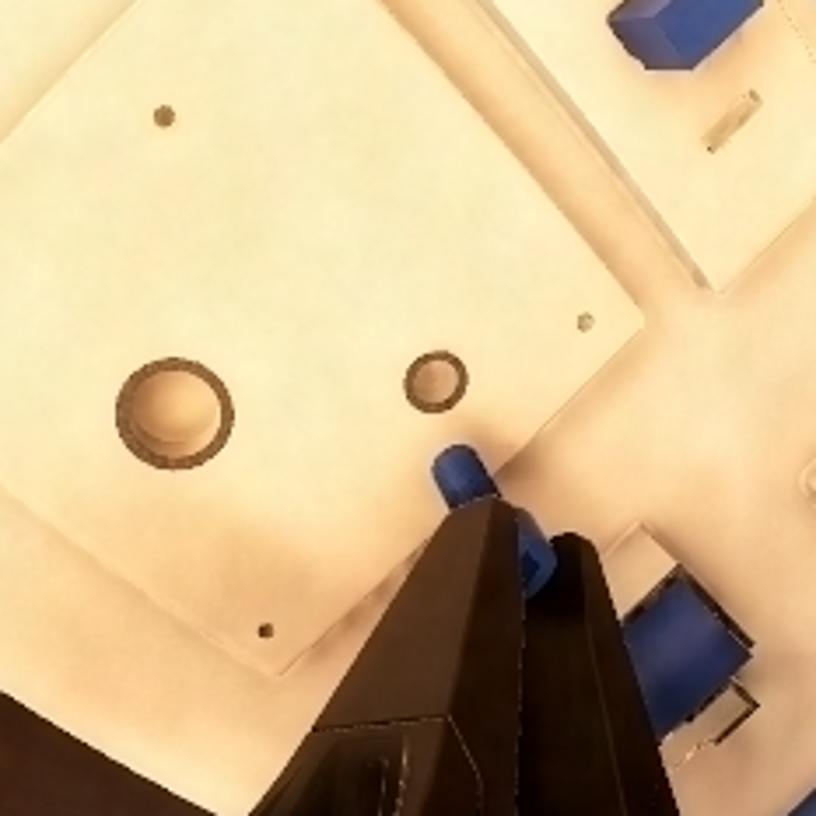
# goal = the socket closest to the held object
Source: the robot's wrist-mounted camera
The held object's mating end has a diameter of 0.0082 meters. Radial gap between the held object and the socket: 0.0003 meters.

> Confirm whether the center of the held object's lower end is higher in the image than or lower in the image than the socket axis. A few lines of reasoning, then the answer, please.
Leading end at [454, 464], socket at [436, 382]
Gap along the axis ≈ 25.9 mm
Pushed straight in, it lands at [415, 407]
Its miss has a component of 22.1 px toward the bottom of the picture
Scale that way ≈ 4.93 px/mm
Offset = 22.1 / 4.93 = 4.5 mm
Final answer: lower
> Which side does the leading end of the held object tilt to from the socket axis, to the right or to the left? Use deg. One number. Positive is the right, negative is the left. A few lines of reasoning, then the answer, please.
Leading end at [454, 464]
10 mm back along its center line: [473, 500]
If it were straight, that would be at [472, 491]
The difference has a component of 1.2 px to the right
At about 6.28 px/mm, that's 1.2 / 6.28 = 0.2 mm
Its back end leans asin(0.2 / 10) = 1° that way, so its leading end points to the left
Final answer: -1
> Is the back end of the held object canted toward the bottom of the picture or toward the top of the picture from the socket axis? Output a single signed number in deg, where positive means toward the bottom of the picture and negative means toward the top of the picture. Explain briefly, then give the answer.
Leading end at [454, 464]
10 mm back along its center line: [473, 500]
If it were straight, that would be at [472, 491]
The difference has a component of 9.3 px toward the bottom of the picture
At about 5.74 px/mm, that's 9.3 / 5.74 = 1.6 mm
Its back end leans asin(1.6 / 10) = 9° that way, so its leading end points toward the top of the picture
Final answer: +9
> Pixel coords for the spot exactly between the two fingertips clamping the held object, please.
[509, 521]
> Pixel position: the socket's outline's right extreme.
[458, 380]
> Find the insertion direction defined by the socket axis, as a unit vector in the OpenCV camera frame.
[-0.30, -0.33, 0.89]
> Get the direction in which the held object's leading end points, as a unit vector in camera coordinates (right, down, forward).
[-0.32, -0.48, 0.82]
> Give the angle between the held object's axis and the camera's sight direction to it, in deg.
39°
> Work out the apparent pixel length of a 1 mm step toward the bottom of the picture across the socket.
5.0
